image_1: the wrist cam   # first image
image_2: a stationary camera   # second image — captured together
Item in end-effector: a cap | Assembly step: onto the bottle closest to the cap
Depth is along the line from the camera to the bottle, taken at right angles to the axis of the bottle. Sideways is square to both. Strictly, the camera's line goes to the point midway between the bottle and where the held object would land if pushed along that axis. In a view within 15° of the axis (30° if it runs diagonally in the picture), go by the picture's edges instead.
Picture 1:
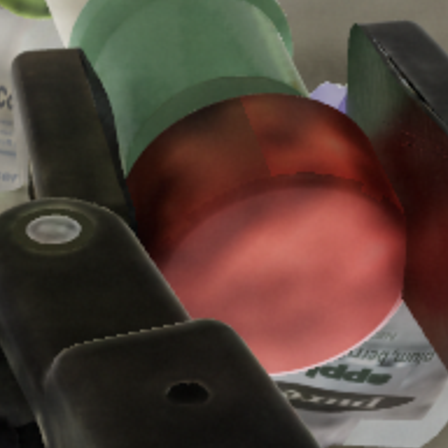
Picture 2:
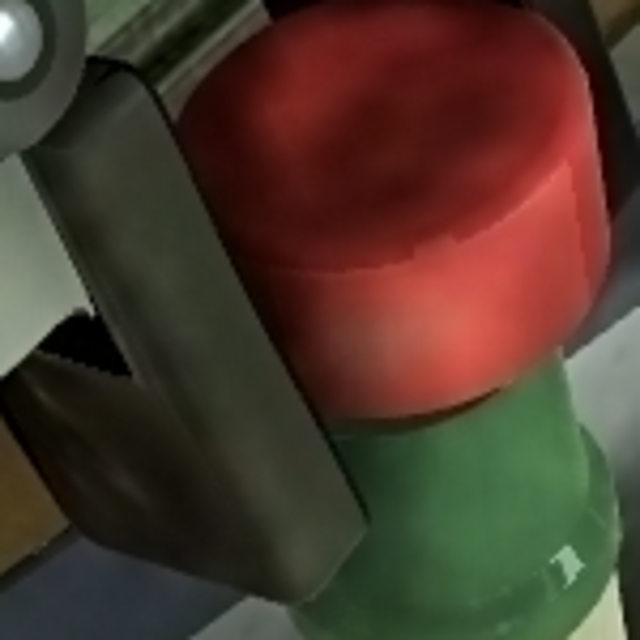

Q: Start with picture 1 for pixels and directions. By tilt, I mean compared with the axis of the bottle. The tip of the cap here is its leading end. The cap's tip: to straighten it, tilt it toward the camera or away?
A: Away, by 2°.
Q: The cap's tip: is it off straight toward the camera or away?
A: Toward, by 2°.
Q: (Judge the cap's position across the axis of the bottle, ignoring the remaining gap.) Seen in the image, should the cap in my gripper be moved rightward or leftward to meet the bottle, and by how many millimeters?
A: Leftward, 0.6 mm
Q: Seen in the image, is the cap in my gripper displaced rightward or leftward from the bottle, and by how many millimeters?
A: Rightward, 0.6 mm
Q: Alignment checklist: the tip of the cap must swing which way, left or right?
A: left
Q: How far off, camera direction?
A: 1.9 mm too far from the camera.
